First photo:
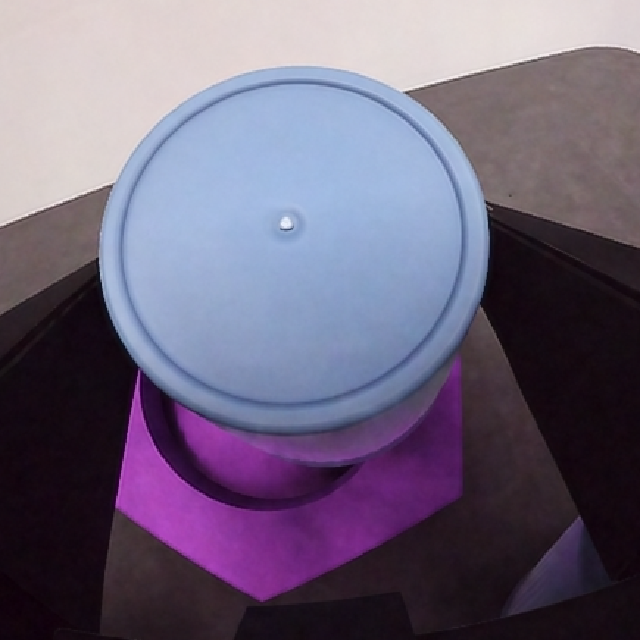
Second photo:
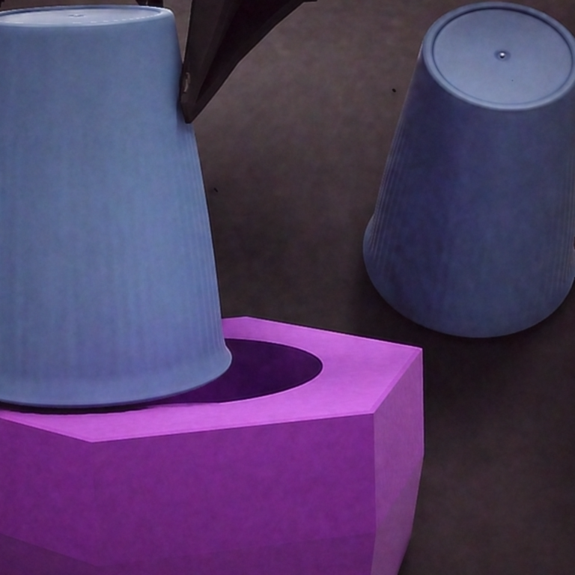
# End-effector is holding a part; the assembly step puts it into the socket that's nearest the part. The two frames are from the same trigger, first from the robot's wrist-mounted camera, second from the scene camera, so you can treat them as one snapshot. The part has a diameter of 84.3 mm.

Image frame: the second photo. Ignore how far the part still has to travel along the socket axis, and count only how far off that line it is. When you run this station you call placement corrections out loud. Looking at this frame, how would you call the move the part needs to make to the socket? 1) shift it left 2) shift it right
2

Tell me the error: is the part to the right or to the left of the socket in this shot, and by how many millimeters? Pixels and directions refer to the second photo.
To the left, 26.2 millimeters

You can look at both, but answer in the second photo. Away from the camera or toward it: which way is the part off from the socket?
toward

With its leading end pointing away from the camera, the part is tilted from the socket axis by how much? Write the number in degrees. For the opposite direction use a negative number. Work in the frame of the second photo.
3

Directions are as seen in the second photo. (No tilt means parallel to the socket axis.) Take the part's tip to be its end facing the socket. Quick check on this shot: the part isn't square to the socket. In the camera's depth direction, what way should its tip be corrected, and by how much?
Toward the camera, 3°

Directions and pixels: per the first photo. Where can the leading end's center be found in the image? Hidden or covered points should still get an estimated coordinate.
x=324, y=343

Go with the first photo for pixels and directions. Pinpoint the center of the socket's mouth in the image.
x=259, y=385

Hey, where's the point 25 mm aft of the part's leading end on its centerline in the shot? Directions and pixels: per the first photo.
x=320, y=330

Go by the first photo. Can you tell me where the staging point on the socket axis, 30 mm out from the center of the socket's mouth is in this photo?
x=243, y=383

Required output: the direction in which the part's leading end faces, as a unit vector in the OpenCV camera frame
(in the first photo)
[0.01, 0.39, 0.92]

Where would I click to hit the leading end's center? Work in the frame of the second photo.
x=94, y=366

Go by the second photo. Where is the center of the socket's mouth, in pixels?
x=179, y=369

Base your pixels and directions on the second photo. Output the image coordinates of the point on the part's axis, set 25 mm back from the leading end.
x=91, y=288

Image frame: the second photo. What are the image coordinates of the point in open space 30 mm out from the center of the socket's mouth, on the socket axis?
x=176, y=275

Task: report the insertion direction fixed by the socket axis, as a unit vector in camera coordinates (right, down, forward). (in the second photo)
[0.03, 0.98, 0.19]

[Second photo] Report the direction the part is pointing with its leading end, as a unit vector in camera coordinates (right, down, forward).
[0.02, 0.97, 0.24]

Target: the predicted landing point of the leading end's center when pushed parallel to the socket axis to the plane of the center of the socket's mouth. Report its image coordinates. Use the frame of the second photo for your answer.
x=95, y=378

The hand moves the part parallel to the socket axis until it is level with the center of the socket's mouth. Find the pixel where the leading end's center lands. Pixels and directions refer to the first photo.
x=325, y=344
